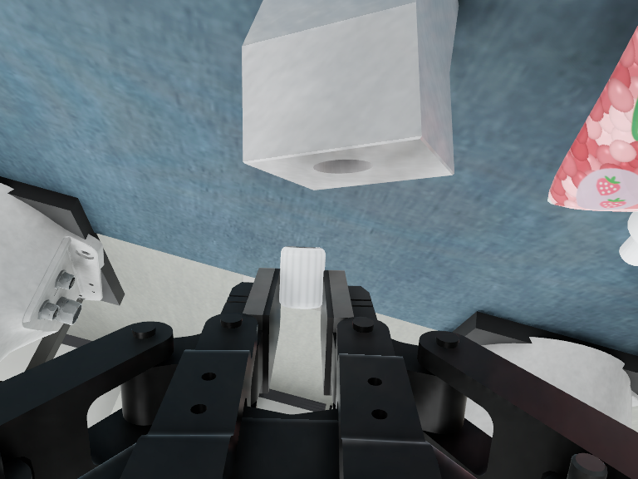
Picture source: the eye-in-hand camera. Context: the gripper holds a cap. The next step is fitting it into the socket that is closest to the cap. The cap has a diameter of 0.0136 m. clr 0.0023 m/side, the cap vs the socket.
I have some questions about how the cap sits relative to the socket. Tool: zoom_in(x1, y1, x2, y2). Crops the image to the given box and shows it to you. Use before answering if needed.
zoom_in(150, 130, 420, 400)
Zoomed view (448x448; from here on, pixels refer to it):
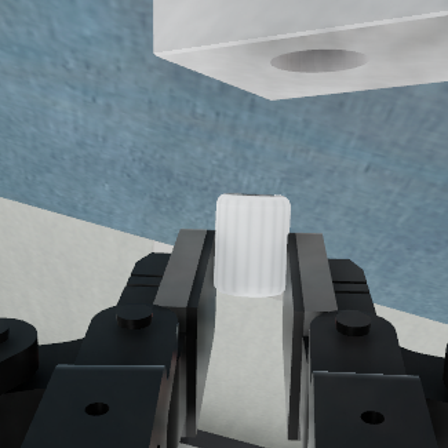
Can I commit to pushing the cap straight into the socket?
Not yet. Swing the cap's back end 3.9° to the right and 5.8° nearer to the camera, pivoting on its leading end. Move the cap 12.8 mm to the right and 2.7 mm nearer to the camera. Then guide it straight in.
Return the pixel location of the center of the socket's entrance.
(319, 61)
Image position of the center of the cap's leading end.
(254, 194)
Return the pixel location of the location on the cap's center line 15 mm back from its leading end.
(250, 274)
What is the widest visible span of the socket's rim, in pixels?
99 px
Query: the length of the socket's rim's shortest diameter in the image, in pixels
23 px
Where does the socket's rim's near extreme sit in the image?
(321, 49)
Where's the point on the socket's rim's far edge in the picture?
(317, 72)
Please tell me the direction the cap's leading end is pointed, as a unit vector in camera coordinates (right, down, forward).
[0.04, -1.00, -0.01]
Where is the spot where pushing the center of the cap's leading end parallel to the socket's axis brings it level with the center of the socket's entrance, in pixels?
(251, 66)
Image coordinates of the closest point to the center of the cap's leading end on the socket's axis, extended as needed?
(323, 191)
